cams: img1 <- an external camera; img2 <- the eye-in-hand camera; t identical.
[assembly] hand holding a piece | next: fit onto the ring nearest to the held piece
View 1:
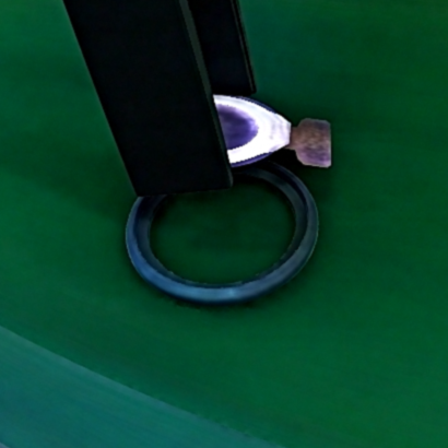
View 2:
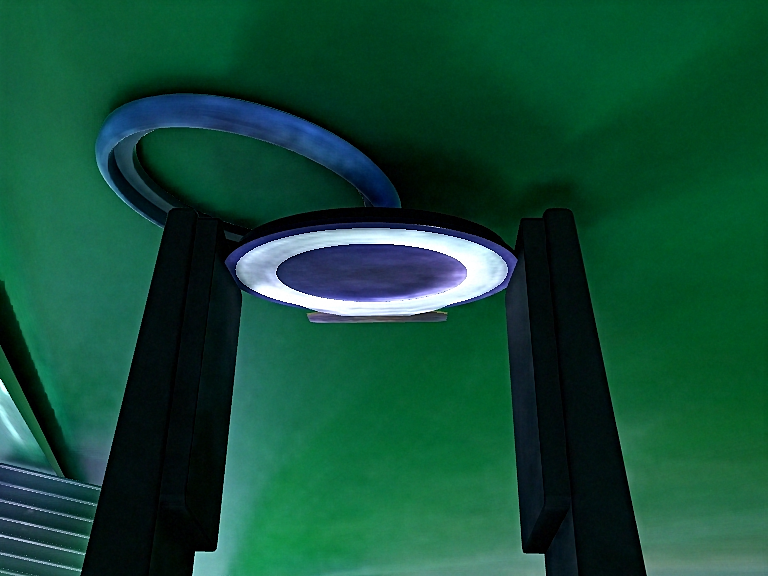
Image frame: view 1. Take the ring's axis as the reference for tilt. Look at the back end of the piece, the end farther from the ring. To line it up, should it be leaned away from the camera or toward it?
Toward it
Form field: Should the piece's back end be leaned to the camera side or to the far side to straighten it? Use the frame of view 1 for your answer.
The back end should be leaned 10° to the camera side.
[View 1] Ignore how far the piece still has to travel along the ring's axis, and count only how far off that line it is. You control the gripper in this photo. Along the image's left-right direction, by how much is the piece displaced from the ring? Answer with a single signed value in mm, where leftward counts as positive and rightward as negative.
-5.6 mm
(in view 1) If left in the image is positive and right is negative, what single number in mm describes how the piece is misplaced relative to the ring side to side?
-5.6 mm
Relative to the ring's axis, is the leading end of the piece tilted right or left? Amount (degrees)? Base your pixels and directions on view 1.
8° left
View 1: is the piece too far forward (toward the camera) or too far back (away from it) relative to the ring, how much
too far back, 21.8 mm
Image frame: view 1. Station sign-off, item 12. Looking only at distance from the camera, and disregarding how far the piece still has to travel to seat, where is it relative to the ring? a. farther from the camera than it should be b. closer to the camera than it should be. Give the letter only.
a
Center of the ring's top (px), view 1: (220, 216)
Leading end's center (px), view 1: (231, 137)
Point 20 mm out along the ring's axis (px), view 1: (211, 157)
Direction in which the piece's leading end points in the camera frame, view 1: [0.02, 0.89, 0.45]
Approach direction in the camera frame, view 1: [0.15, 0.79, 0.59]
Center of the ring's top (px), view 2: (245, 205)
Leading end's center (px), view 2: (373, 271)
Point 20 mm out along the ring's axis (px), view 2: (213, 320)
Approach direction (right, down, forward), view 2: [0.19, -0.91, 0.37]
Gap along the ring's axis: 7.4 mm
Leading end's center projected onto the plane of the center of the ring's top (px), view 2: (382, 230)
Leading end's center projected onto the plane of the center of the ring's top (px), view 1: (233, 157)
